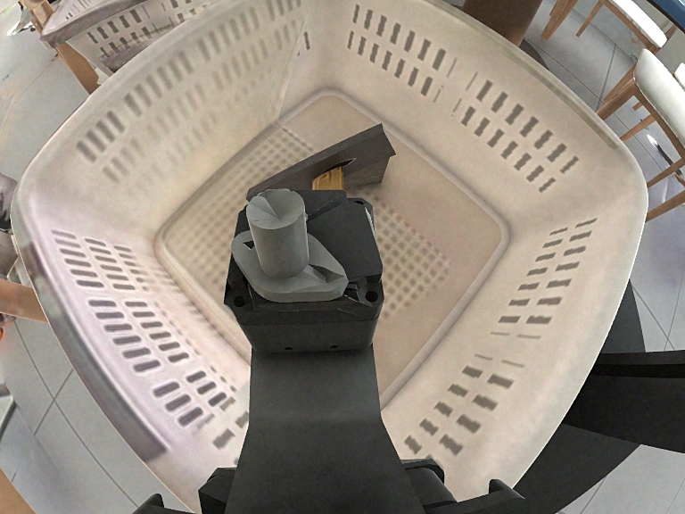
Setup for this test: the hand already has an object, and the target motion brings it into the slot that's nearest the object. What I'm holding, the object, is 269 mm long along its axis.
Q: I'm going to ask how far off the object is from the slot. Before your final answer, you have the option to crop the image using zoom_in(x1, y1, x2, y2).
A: zoom_in(260, 120, 360, 220)
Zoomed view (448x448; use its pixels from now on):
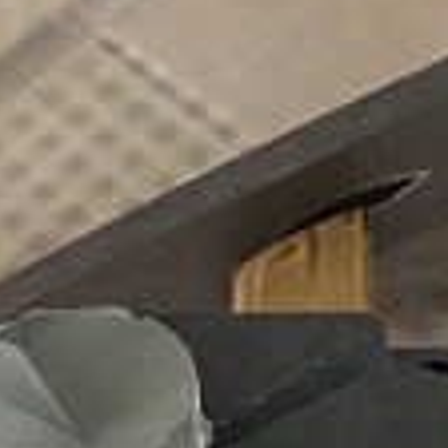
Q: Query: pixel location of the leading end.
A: (299, 237)
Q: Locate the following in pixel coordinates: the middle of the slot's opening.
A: (345, 208)
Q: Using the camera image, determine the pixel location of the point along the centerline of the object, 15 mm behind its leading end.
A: (299, 280)
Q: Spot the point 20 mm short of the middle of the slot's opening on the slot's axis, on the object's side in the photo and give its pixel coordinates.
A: (346, 267)
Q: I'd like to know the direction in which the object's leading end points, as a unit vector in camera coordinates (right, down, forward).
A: [-0.03, -0.77, 0.64]
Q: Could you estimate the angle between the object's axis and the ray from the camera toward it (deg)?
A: 35.3
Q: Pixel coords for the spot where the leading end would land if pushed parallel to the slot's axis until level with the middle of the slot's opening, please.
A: (300, 229)
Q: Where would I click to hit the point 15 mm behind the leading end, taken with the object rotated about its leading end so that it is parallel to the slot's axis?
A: (298, 282)
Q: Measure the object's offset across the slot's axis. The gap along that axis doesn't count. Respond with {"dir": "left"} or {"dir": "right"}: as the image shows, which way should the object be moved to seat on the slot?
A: {"dir": "right"}
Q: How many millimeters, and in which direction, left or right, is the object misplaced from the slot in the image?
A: 9.5 mm, left
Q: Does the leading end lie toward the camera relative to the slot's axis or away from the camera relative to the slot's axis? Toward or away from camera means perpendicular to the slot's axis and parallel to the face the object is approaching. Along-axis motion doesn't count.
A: away
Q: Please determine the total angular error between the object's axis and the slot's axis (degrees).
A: 2.4
